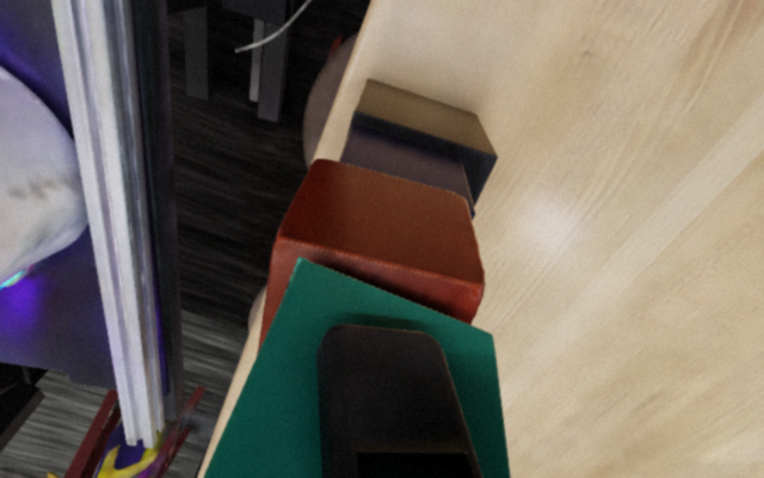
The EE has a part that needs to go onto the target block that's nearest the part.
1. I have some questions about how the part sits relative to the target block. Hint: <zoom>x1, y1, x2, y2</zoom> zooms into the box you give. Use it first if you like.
<zoom>190, 68, 600, 478</zoom>
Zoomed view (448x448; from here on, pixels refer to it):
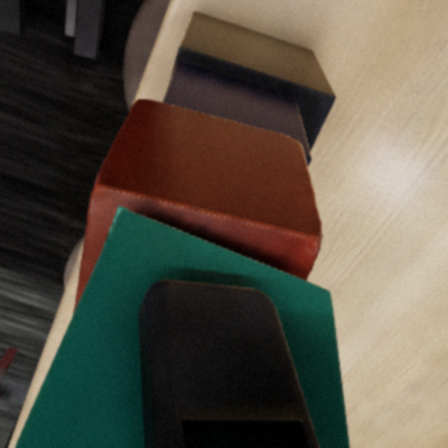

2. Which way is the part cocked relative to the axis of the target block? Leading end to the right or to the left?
right

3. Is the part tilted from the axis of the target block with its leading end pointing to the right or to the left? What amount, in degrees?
right, 3.9°

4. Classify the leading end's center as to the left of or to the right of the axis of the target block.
right

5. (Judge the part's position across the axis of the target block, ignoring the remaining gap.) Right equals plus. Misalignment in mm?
0.7 mm

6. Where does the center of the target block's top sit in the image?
[185, 296]

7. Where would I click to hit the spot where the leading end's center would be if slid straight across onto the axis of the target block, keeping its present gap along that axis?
[181, 322]

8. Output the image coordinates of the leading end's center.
[186, 314]

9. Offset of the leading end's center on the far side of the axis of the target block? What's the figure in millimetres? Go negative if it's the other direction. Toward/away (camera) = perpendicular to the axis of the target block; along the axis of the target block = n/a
-2.5

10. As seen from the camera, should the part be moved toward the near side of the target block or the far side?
far

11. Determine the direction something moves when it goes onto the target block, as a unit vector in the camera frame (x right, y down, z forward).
[0.05, -0.54, 0.84]

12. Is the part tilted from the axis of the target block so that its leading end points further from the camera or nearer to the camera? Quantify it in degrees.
nearer, 3.6°

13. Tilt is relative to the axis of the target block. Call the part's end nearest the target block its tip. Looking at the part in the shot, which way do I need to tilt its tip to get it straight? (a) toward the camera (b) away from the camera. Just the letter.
b

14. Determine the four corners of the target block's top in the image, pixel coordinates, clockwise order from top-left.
[89, 182], [329, 241], [256, 381], [67, 341]

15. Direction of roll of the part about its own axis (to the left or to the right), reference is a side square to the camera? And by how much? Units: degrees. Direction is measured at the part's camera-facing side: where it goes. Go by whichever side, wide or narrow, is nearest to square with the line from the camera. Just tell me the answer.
right, 12.7°

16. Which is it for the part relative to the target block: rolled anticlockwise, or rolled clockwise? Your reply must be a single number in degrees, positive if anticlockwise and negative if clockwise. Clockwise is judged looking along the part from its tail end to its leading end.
-7.7

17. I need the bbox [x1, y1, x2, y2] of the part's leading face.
[66, 202, 333, 395]
